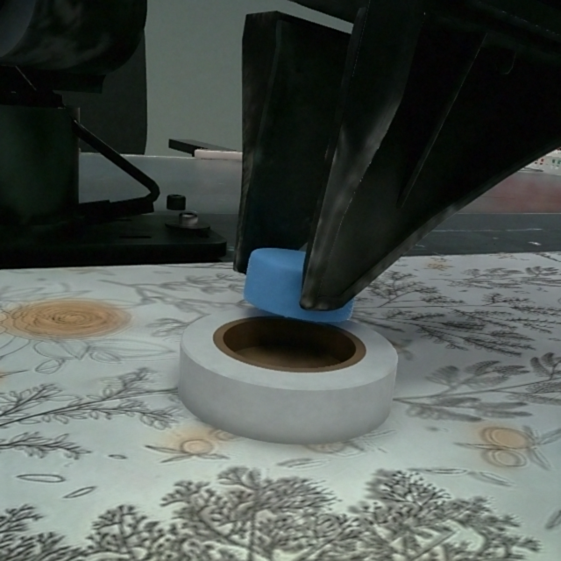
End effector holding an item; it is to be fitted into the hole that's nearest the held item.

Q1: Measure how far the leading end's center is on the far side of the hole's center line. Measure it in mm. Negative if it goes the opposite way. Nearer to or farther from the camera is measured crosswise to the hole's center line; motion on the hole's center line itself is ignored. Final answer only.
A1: 19

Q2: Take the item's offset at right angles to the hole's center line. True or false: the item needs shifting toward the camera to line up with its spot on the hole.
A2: True

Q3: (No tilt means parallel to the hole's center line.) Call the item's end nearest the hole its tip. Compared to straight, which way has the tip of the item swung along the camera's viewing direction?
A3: Toward the camera

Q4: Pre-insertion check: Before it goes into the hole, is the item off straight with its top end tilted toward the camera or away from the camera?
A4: Its top end is tilted 4.2° away from the camera.

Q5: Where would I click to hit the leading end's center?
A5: (296, 305)

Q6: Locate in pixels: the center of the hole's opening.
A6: (289, 341)

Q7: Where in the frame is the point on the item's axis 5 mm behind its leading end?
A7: (300, 289)

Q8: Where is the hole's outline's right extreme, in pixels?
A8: (356, 347)

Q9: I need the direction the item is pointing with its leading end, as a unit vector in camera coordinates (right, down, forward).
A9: [-0.17, 0.96, 0.20]

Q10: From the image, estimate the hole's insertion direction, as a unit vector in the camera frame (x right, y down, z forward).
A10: [-0.08, 0.96, 0.27]

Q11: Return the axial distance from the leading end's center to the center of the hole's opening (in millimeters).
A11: 4

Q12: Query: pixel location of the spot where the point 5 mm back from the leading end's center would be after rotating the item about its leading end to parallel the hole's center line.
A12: (298, 289)

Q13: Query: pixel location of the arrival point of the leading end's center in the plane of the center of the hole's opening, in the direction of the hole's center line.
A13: (295, 318)
